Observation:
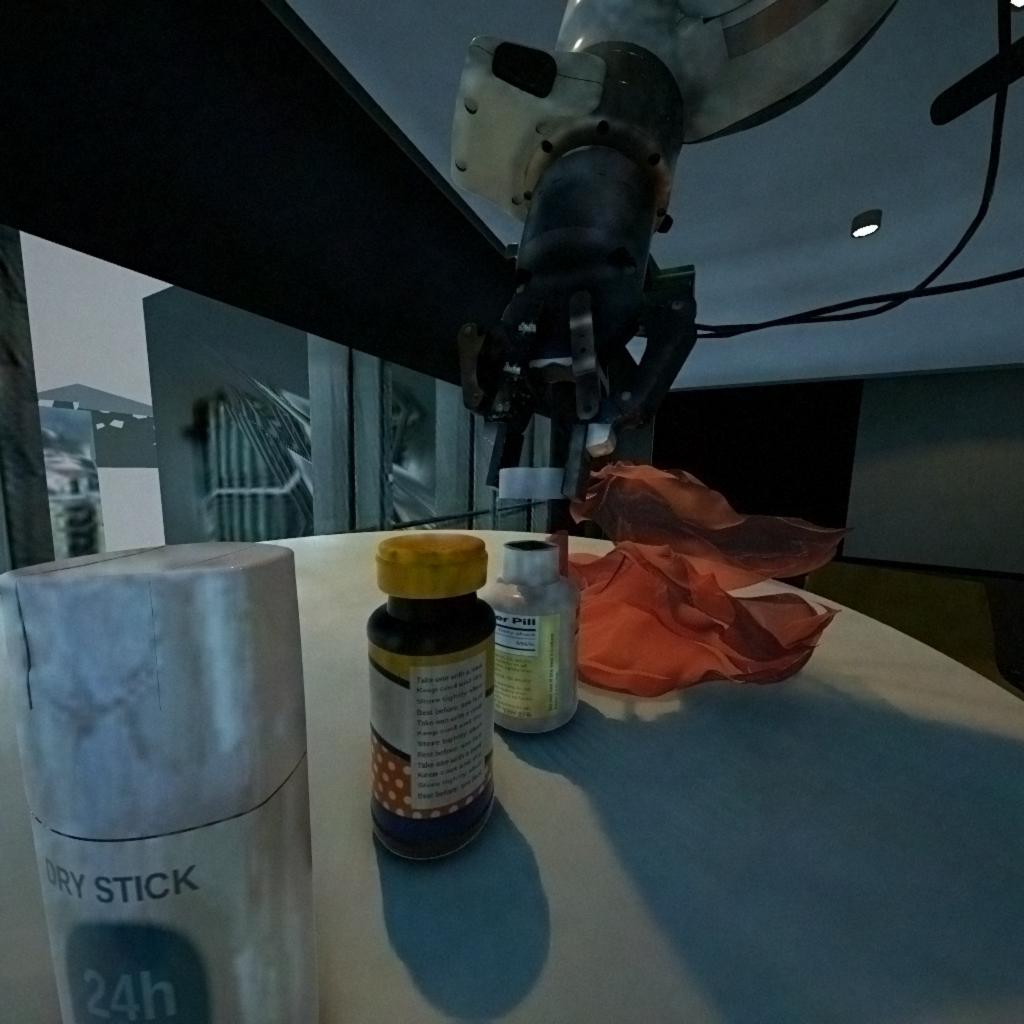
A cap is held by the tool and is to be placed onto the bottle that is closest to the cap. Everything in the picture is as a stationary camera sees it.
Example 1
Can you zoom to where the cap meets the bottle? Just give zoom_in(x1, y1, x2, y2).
zoom_in(480, 450, 610, 580)
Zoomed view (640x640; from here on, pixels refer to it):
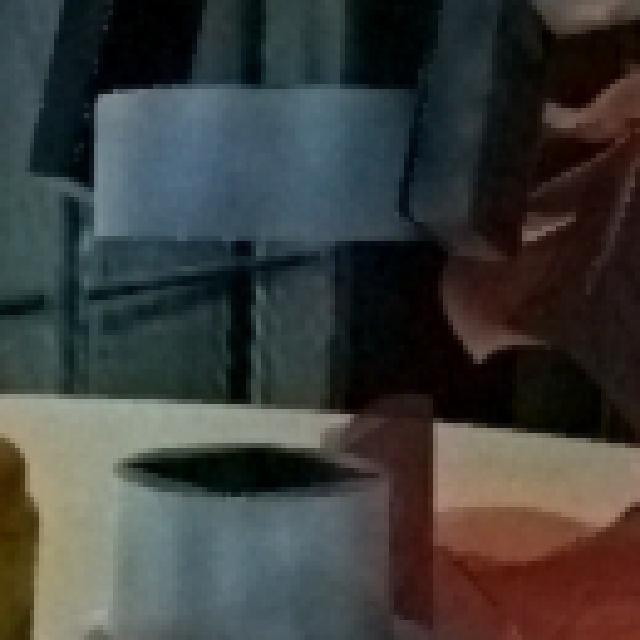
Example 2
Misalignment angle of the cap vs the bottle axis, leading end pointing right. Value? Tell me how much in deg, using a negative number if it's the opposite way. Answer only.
0
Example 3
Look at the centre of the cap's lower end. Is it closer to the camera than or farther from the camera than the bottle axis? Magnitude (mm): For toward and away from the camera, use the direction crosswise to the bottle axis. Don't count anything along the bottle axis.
Hard to tell from this view: somewhere between 5.0 mm closer and 7.0 mm farther. I'd look again from closer, or from another side.
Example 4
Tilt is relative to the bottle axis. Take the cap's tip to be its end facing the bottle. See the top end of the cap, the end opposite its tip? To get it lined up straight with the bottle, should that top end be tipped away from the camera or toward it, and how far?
Toward the camera, 4 degrees.
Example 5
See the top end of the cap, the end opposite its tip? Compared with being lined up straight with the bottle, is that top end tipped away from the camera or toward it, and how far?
Away from the camera, 4 degrees.
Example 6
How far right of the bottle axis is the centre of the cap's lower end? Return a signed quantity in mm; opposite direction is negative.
1.9
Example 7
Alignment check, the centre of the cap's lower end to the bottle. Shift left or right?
left
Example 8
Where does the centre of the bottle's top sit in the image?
(250, 470)
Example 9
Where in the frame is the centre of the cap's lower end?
(271, 239)
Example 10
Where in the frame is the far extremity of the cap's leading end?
(270, 239)
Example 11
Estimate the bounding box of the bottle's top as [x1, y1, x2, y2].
[114, 444, 390, 499]
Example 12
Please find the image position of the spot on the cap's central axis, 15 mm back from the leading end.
(273, 104)
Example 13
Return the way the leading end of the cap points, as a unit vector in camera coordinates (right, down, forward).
[-0.01, 1.00, 0.04]
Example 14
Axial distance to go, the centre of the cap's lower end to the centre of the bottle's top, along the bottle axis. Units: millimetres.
25.8 mm
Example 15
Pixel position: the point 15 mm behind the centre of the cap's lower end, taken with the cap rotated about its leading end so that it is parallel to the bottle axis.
(273, 104)
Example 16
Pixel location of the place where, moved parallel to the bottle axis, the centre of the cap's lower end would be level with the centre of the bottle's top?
(267, 468)
